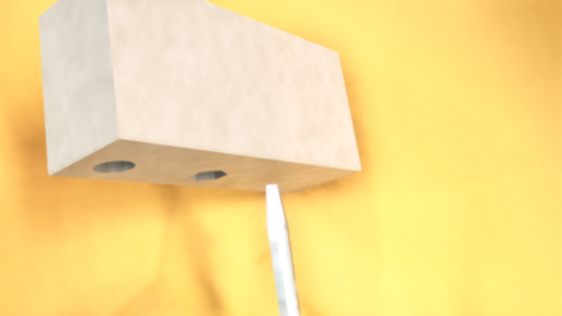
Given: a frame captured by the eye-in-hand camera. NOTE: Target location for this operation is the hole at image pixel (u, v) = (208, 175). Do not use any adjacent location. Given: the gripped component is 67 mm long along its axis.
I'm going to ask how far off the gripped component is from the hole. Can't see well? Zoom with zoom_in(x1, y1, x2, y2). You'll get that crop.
zoom_in(150, 56, 410, 316)
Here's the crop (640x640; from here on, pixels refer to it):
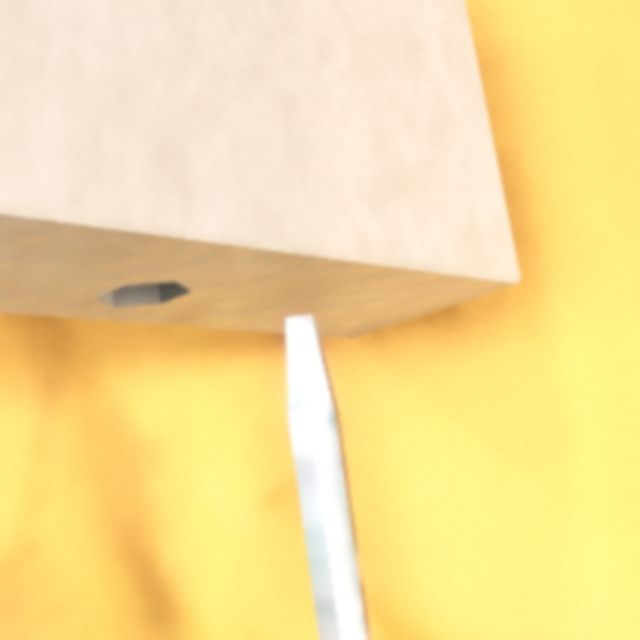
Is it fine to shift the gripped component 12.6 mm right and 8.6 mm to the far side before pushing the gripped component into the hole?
Not yet. That move goes the wrong way. Tilt the gripped component's back end 12 deg to the near side, pivoting on its leading end. Shift the gripped component 12.6 mm left and 8.6 mm to the far side. Then push it straight in.
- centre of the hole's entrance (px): (144, 294)
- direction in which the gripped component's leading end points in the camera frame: [-0.14, -0.99, 0.05]
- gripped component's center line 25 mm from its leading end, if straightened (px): (350, 630)
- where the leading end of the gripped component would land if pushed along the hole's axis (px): (288, 247)
